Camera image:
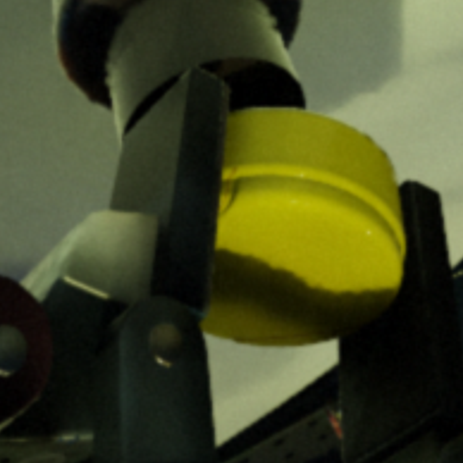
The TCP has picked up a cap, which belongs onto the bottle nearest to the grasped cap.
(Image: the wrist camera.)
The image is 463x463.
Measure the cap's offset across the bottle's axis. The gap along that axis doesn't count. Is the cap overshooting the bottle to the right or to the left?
right

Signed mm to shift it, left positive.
7 mm

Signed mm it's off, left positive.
-7 mm

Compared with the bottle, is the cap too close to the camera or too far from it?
Too far

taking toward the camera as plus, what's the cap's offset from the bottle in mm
-5 mm

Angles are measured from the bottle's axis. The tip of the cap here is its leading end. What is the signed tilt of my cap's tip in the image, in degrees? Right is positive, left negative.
20°
